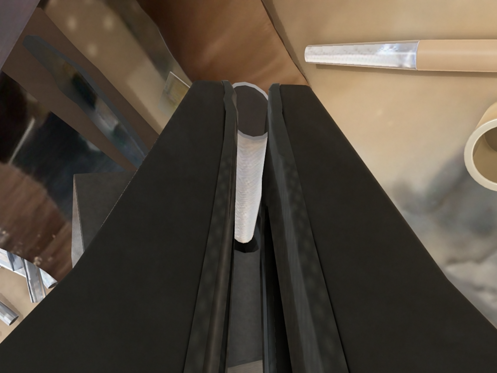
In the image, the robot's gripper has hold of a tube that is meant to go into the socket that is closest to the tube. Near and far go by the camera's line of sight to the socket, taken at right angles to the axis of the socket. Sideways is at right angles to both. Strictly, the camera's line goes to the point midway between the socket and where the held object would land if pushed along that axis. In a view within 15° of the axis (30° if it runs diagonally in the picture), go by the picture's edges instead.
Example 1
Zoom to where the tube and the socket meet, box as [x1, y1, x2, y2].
[150, 110, 360, 320]
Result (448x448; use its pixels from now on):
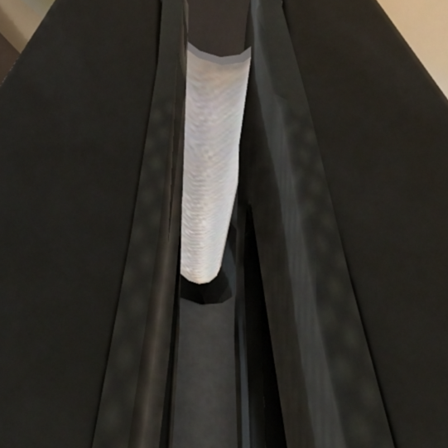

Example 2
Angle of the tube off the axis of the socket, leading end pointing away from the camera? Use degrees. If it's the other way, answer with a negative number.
18

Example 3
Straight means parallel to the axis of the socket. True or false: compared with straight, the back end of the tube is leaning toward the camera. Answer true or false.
true

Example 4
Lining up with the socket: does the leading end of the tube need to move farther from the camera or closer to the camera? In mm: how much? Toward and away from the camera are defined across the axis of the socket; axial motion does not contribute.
2.1 mm farther

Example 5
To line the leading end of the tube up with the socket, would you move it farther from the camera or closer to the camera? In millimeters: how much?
2.1 mm farther
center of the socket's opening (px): (193, 246)
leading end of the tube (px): (195, 251)
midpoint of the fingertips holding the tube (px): (214, 21)
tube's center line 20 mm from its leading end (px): (201, 160)
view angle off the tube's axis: 20°
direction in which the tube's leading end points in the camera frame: [-0.04, 0.42, 0.91]
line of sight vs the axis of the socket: 36°
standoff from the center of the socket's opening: 2.3 mm
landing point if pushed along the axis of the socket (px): (188, 264)
